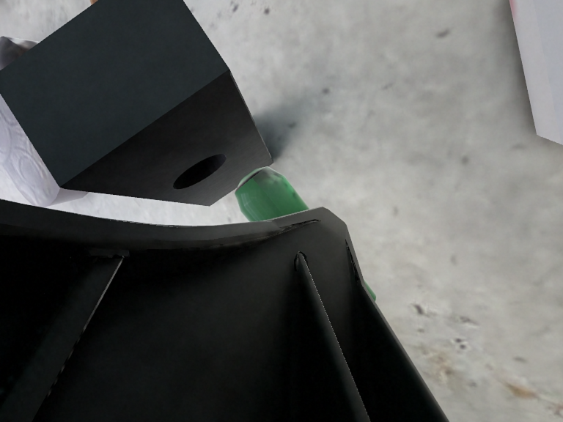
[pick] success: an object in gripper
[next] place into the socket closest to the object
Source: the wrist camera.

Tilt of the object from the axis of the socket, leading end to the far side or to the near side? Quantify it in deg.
Near side, 7°
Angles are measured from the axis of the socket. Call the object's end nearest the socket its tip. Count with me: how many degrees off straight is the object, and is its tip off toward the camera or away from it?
7 degrees, toward the camera.
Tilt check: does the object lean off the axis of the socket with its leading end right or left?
Left
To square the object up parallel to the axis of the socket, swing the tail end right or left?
Left
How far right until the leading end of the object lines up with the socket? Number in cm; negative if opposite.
-1.22
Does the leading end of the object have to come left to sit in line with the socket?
Yes
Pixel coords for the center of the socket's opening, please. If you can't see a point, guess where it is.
[200, 172]
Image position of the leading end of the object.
[247, 175]
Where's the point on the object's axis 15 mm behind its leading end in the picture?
[276, 210]
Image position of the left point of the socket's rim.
[174, 188]
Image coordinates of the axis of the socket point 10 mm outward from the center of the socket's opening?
[217, 197]
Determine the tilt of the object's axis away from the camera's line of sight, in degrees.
86°
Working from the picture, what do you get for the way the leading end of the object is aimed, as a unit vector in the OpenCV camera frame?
[-0.63, -0.78, -0.08]
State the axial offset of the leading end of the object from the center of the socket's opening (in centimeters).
0.95 cm
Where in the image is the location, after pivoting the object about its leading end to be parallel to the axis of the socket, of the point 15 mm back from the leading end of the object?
[273, 213]
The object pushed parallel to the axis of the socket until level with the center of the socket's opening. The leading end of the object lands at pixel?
[231, 151]
